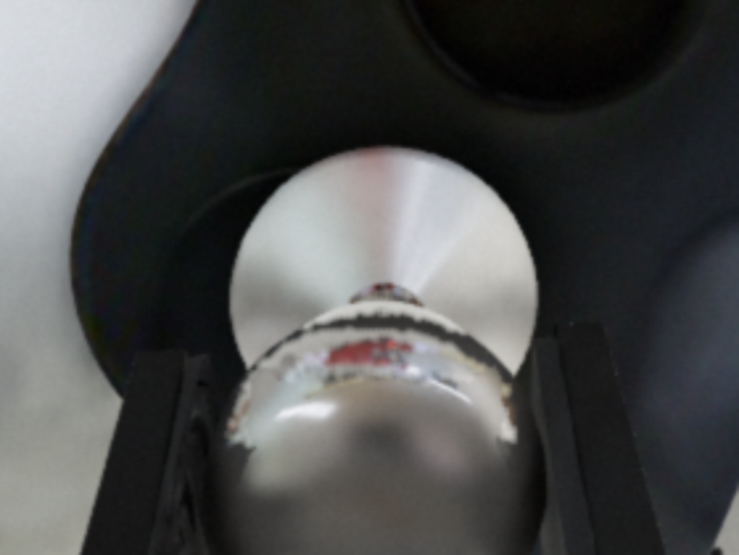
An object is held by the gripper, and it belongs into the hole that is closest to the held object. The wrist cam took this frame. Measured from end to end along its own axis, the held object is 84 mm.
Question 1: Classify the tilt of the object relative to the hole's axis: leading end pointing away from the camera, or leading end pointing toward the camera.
toward

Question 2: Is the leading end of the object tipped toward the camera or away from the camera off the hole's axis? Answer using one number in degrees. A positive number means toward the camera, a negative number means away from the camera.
3.9

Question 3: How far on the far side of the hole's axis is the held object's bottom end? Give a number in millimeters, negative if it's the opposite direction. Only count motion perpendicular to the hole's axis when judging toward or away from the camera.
-12.9

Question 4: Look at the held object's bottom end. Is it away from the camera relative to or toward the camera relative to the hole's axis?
toward

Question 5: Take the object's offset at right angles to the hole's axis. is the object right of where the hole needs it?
yes

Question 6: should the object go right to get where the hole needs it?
no
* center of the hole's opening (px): (309, 329)
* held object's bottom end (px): (385, 293)
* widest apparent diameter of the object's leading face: 300 px
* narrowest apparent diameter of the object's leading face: 287 px
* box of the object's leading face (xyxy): [235, 147, 533, 433]
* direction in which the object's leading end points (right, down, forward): [-0.06, -0.15, 0.99]
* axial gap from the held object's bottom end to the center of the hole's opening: 11.2 mm
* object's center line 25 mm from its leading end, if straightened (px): (383, 330)
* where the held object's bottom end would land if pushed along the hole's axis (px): (386, 279)
